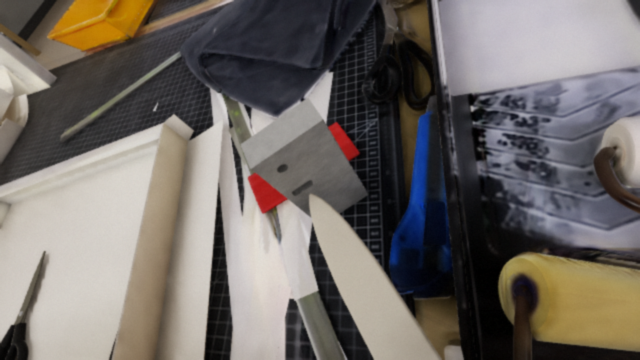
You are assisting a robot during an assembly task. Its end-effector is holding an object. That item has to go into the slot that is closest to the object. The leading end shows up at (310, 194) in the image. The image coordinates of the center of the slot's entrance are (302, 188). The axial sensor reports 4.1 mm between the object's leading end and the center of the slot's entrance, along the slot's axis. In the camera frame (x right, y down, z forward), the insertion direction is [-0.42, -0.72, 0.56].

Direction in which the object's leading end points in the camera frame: [-0.41, -0.66, 0.63]
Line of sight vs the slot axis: 56 degrees
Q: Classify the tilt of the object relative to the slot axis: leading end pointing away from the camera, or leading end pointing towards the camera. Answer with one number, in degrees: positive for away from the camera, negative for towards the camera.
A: +5
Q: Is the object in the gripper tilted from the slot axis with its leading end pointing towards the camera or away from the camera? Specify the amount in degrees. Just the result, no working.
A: 5 degrees away
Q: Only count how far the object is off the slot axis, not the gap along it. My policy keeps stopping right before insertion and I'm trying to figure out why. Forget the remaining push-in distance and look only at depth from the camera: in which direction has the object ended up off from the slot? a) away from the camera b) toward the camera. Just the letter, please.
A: a
